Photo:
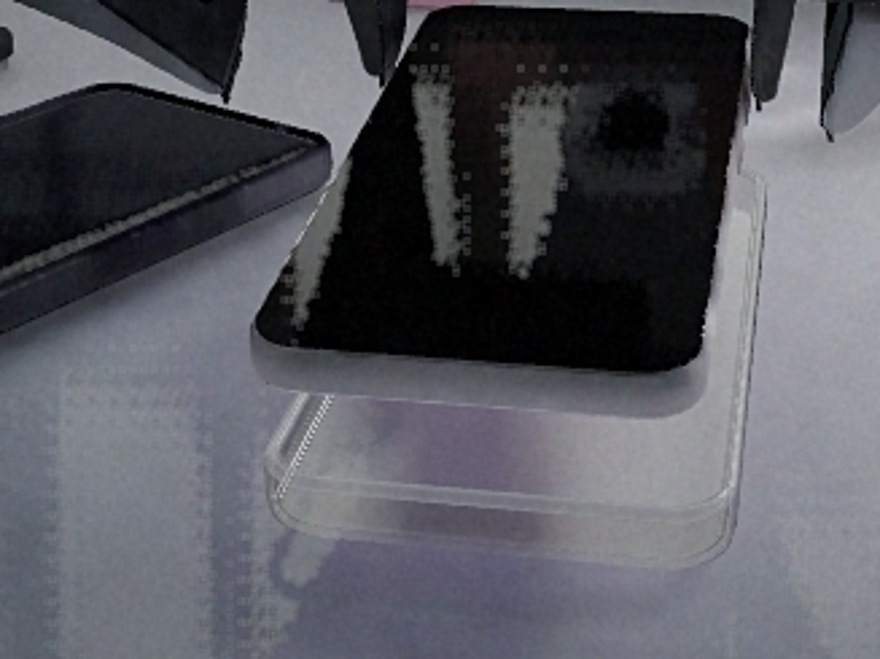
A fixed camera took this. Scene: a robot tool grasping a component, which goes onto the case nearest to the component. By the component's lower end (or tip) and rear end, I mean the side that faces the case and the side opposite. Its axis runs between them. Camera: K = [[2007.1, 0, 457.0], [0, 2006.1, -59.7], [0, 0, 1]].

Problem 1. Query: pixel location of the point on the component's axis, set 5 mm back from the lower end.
(539, 171)
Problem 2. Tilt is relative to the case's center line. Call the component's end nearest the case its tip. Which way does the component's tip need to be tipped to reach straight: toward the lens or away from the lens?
Toward the lens, by 5°.
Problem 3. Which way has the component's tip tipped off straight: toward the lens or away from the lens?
Away from the lens, by 5°.
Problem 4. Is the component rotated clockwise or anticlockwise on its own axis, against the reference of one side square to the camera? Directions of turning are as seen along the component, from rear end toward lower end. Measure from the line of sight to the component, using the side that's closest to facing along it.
Clockwise
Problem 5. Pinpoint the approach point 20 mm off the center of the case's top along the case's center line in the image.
(553, 191)
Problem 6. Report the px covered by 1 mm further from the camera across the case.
2.2
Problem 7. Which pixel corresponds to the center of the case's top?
(553, 291)
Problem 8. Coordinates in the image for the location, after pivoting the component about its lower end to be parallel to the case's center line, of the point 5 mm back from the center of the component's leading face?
(539, 170)
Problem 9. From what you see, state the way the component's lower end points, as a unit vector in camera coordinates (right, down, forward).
[0.03, 0.94, 0.33]
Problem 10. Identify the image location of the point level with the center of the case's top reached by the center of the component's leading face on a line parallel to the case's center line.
(539, 299)
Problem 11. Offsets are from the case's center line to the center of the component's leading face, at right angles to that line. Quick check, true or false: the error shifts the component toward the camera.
True
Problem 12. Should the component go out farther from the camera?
Yes
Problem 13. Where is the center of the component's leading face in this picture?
(539, 196)
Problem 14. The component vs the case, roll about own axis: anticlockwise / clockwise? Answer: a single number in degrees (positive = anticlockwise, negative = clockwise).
-1
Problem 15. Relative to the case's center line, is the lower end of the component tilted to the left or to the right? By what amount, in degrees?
Right, 1°
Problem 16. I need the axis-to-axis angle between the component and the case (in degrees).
5°
